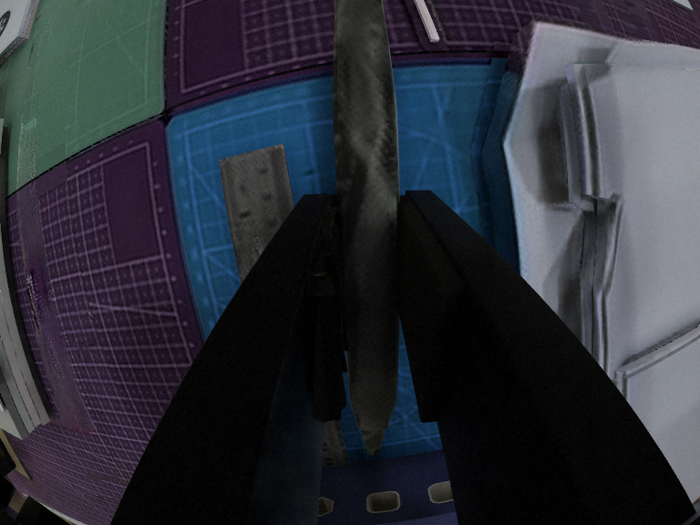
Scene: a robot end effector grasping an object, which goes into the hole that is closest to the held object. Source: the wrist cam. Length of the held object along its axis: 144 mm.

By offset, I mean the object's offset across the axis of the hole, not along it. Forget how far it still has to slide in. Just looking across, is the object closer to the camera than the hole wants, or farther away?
closer
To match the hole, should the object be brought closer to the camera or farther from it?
Farther
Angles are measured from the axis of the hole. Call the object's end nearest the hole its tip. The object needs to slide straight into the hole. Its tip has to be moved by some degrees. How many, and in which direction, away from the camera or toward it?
9 degrees, toward the camera.
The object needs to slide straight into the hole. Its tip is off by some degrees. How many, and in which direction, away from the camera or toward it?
9 degrees, away from the camera.
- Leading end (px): [373, 454]
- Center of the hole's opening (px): [383, 501]
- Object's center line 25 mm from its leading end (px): [372, 404]
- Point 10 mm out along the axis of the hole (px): [380, 487]
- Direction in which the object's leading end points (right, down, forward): [0.05, 0.96, 0.29]
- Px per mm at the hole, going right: 2.5
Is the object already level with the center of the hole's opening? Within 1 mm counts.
No
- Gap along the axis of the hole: 31.7 mm
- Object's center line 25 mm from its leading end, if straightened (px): [362, 398]
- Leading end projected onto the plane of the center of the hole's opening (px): [383, 505]
